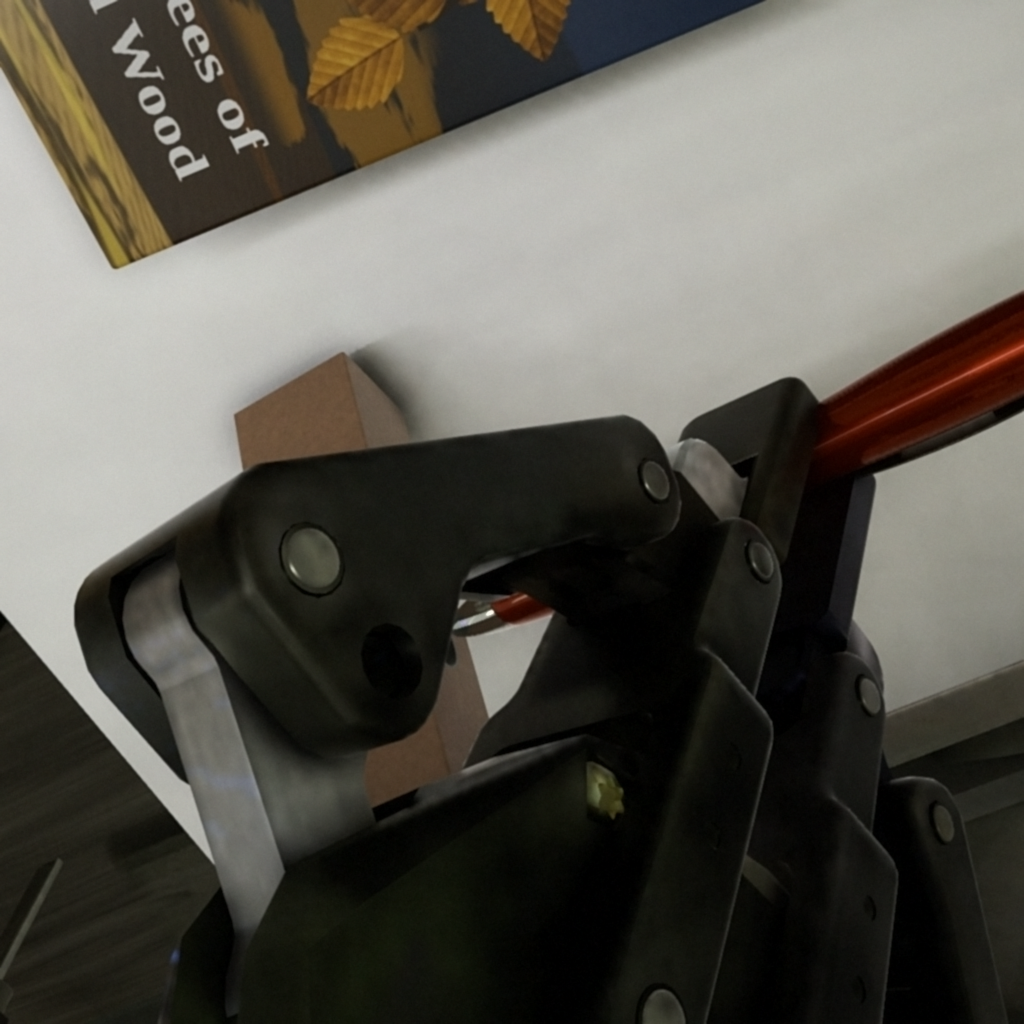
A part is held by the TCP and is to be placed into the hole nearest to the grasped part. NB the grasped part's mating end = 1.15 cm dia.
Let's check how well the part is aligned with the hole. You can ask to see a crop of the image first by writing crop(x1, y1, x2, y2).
crop(390, 560, 550, 720)
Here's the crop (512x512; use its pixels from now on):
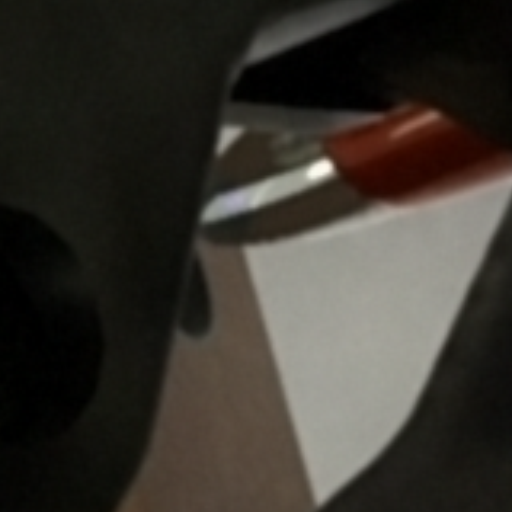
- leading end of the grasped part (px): (207, 217)
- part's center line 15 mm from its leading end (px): (375, 131)
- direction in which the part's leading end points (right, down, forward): [-0.68, 0.40, 0.61]
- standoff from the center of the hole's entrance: 4 mm
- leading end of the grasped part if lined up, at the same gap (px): (210, 216)
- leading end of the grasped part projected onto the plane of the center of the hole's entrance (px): (155, 243)
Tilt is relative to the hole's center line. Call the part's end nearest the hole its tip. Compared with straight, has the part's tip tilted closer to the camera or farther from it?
Farther from the camera.
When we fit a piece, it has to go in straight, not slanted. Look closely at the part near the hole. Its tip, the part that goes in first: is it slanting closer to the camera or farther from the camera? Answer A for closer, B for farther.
B
